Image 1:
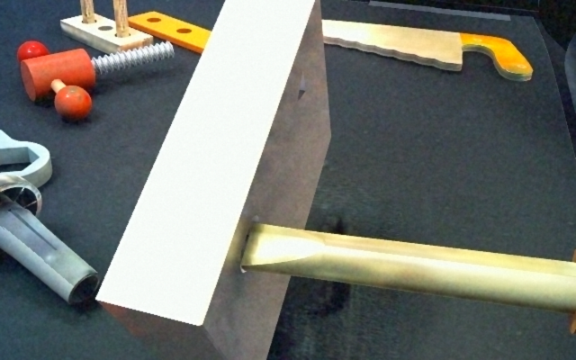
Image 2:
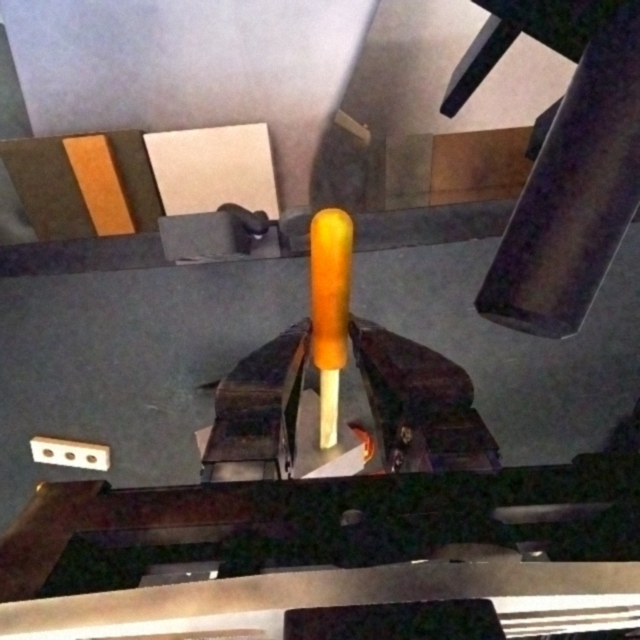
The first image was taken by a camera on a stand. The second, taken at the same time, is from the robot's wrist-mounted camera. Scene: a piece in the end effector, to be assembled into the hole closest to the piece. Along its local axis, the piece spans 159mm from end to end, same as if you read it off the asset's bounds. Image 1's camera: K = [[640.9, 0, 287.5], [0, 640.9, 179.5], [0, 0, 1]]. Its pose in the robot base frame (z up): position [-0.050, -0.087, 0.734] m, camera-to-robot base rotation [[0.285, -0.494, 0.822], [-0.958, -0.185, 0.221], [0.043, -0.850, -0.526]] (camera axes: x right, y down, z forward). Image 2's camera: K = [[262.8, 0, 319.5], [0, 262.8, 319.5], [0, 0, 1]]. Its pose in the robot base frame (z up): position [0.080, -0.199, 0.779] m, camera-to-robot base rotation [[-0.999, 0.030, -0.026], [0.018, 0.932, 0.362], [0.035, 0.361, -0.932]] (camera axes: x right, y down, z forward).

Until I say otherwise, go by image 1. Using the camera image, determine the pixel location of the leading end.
(247, 246)

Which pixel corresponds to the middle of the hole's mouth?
(250, 243)

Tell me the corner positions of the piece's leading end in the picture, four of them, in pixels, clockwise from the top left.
(252, 221), (255, 227), (242, 271), (239, 265)

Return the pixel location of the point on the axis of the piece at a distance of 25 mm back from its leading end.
(344, 258)

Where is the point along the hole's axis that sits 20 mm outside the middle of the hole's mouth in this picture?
(324, 260)

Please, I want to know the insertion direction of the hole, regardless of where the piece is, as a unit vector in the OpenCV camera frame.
[-0.96, -0.19, 0.22]

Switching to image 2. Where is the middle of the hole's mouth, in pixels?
(321, 443)

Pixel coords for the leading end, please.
(328, 446)

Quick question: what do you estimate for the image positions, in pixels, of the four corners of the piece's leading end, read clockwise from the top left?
(320, 448), (334, 440), (337, 443), (322, 451)

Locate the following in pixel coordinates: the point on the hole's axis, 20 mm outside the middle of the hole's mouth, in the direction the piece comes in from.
(320, 422)

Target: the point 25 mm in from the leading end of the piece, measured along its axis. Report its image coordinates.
(329, 421)

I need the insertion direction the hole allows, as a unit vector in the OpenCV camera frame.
[0.02, 0.93, 0.36]

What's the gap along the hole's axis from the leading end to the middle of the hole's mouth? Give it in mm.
1.1 mm

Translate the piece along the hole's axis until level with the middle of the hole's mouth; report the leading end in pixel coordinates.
(328, 447)

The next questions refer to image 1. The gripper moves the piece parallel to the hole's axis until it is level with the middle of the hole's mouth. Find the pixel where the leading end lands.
(243, 245)

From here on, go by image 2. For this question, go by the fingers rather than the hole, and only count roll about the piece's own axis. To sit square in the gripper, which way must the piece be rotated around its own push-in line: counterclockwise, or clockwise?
It must be rotated clockwise, by 28.5 degrees.

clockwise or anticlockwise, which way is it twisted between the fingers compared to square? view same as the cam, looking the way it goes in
anticlockwise

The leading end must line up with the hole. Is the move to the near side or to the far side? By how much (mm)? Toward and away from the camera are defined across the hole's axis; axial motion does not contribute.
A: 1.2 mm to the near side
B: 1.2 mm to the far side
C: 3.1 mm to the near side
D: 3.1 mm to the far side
D

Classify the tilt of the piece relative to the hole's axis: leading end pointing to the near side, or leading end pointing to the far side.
Far side

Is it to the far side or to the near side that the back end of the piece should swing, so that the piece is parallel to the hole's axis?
Far side

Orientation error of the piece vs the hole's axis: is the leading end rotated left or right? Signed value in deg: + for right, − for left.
-0.8

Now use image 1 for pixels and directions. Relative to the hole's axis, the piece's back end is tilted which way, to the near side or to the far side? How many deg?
Near side, 4.6°
